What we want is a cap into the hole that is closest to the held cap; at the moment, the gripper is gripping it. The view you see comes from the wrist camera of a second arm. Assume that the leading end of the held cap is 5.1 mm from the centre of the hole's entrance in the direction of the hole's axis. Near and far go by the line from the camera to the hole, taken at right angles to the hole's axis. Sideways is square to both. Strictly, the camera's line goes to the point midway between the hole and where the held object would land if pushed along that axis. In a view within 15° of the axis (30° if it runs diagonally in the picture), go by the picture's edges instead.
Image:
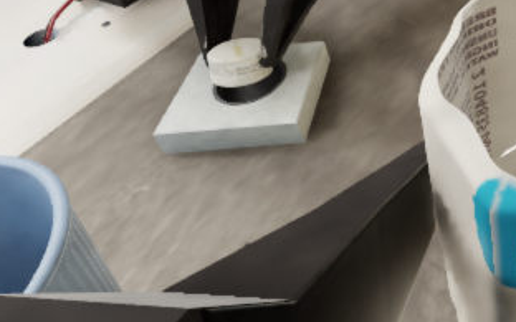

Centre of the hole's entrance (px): (250, 79)
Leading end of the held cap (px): (242, 73)
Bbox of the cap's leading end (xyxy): [211, 61, 272, 87]
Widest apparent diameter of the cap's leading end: 62 px
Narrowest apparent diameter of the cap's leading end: 23 px
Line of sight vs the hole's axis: 52 degrees
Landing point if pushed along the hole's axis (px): (245, 80)

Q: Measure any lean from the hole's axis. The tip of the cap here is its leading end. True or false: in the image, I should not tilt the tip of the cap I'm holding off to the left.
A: True

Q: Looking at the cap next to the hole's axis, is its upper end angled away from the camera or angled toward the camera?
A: Away

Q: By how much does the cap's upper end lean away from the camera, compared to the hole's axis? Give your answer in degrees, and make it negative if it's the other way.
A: 11
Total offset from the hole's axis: 2 mm
